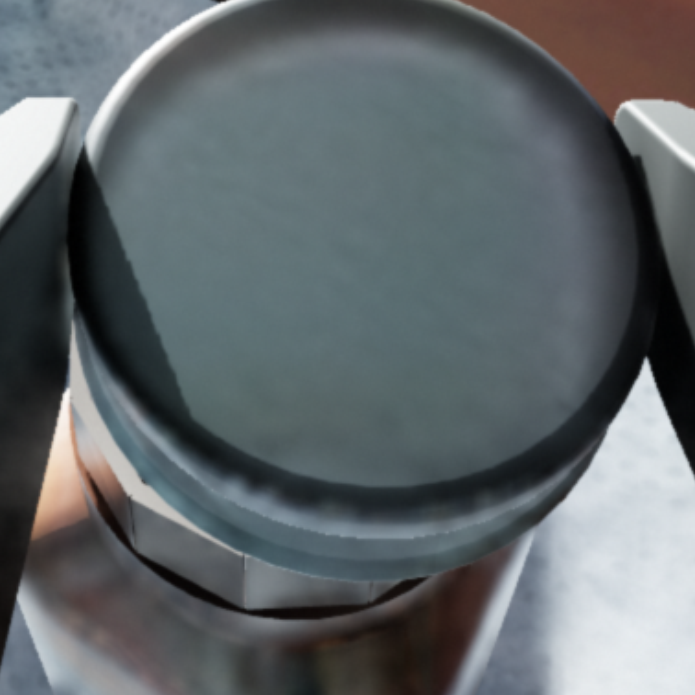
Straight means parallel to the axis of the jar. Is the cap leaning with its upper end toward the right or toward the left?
Its upper end is leaning toward the right.
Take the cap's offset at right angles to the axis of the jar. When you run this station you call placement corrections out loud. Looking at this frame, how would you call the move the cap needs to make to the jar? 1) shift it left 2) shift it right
1
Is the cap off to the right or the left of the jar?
It's off to the right.
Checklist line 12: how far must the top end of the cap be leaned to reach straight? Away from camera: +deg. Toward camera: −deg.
8°
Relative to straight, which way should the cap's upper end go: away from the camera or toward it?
Its upper end should go away from the camera.
